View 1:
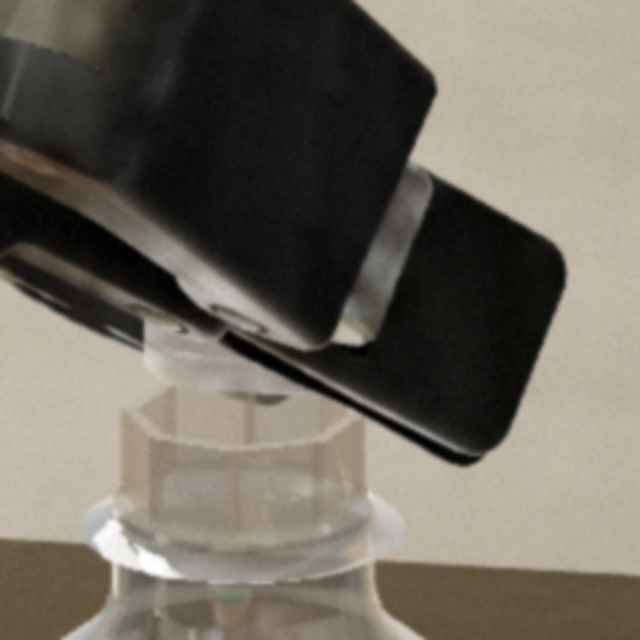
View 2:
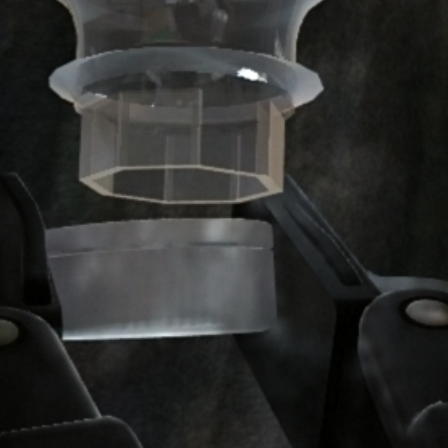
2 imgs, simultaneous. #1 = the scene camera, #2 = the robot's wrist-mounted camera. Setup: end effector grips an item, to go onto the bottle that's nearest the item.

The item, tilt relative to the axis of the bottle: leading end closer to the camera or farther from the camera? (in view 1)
closer

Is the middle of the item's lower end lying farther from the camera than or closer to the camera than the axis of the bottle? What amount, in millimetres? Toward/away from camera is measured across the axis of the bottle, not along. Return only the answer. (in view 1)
0 mm
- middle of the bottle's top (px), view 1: (242, 410)
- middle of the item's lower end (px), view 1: (293, 362)
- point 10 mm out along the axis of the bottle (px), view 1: (242, 311)
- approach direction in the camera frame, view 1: [0.00, 0.96, 0.29]
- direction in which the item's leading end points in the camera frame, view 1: [0.02, 0.98, 0.17]
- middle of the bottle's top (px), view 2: (181, 186)
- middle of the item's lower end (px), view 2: (146, 231)
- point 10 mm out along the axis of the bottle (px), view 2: (178, 272)
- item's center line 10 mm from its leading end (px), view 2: (151, 316)
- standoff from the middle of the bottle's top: 5 mm
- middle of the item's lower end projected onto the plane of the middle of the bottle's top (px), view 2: (148, 190)
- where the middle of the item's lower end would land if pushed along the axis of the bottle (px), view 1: (293, 411)

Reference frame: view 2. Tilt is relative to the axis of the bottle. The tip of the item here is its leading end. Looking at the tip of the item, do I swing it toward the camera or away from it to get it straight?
Away

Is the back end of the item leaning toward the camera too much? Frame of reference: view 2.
No
